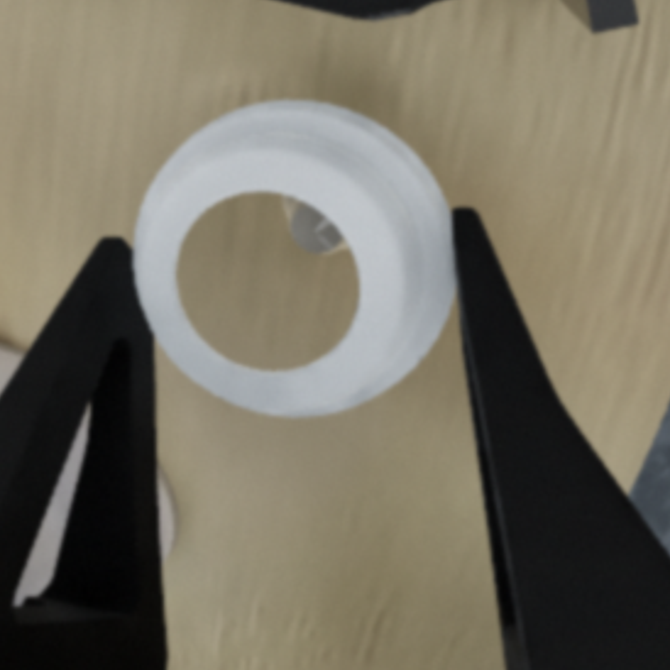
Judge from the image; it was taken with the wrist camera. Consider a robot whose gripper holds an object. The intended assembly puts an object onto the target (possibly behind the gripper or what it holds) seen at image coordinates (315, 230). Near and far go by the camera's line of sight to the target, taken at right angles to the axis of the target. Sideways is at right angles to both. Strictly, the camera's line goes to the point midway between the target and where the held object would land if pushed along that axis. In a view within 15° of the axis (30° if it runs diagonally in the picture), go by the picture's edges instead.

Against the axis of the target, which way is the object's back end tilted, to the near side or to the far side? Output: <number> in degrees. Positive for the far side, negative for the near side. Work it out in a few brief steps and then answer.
Leading end at [296, 257]
20 mm back along its center line: [269, 280]
If it were straight, that would be at [261, 312]
The difference has a component of 28.9 px to the near side
At about 6.18 px/mm, that's 28.9 / 6.18 = 4.7 mm
Its back end leans asin(4.7 / 20) = 14° that way, so its leading end points to the far side
Answer: -14

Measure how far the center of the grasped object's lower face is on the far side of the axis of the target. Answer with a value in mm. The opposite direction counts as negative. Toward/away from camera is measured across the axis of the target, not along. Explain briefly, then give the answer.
Leading end at [296, 257], target at [315, 230]
Gap along the axis ≈ 13.7 mm
Pushed straight on, it lands at [314, 229]
Its miss has a component of 0.8 px to the near side
Scale that way ≈ 5.0 px/mm
Offset = 0.8 / 5.0 = 0.2 mm
Answer: -0.2

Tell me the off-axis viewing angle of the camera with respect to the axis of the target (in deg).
24 degrees

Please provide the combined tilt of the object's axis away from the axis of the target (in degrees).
14 degrees
